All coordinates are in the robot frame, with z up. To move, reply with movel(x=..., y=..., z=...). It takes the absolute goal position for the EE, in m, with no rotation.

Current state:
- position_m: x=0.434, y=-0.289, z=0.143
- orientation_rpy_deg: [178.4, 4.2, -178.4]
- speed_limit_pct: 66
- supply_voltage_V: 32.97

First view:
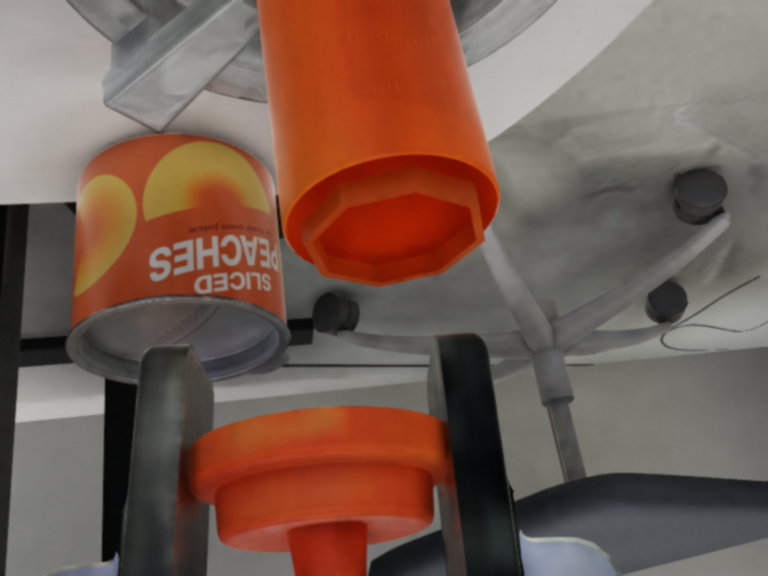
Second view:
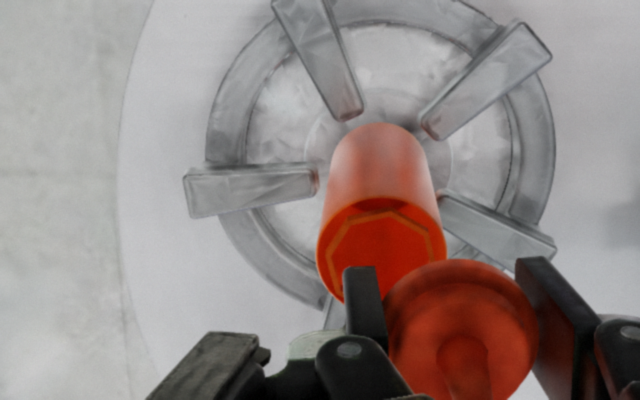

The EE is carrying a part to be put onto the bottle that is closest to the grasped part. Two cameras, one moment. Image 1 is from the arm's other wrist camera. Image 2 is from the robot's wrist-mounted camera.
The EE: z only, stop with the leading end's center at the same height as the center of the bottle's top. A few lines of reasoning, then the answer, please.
Now at x=0.434, y=-0.289, z=0.143
Move by x=0.000, y=0.000, z=-0.032
x: 0.434 + 0.000 = 0.434
y: -0.289 + 0.000 = -0.289
z: 0.143 - 0.032 = 0.111
Answer: movel(x=0.434, y=-0.289, z=0.111)
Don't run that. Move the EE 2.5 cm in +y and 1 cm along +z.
movel(x=0.434, y=-0.264, z=0.153)
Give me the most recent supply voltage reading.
32.97 V
